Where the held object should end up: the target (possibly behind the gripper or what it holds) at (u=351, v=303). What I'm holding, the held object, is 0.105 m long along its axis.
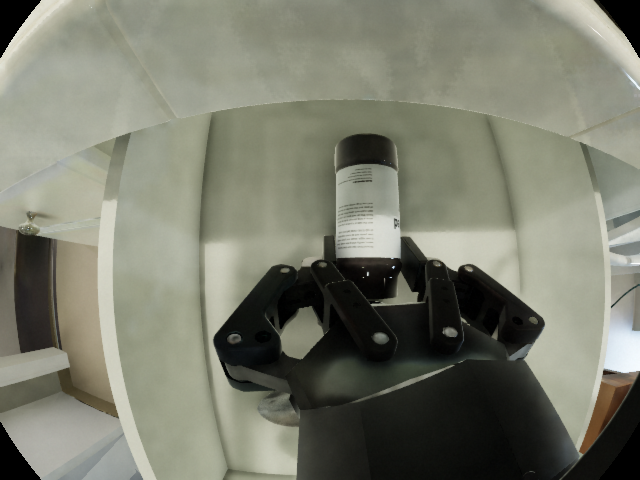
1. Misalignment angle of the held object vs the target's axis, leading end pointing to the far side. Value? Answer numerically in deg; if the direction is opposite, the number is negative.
1

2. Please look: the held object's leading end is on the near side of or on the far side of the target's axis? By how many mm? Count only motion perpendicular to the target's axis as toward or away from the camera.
Unclear from this view: somewhere between 2.0 mm to the near side and 21.0 mm to the far side. I'd look again from closer, or from another side.

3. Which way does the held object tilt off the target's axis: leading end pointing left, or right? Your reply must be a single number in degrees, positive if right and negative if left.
-1

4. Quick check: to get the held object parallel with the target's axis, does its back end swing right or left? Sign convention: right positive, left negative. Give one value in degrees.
-1
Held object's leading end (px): (367, 295)
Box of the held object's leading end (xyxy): [338, 293, 397, 299]
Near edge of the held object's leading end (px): (368, 299)
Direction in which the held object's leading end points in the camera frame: [-0.02, 0.99, -0.12]
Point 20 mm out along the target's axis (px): (351, 272)
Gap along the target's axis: 4.8 mm
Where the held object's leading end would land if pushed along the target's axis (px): (367, 303)
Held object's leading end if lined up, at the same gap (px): (351, 296)
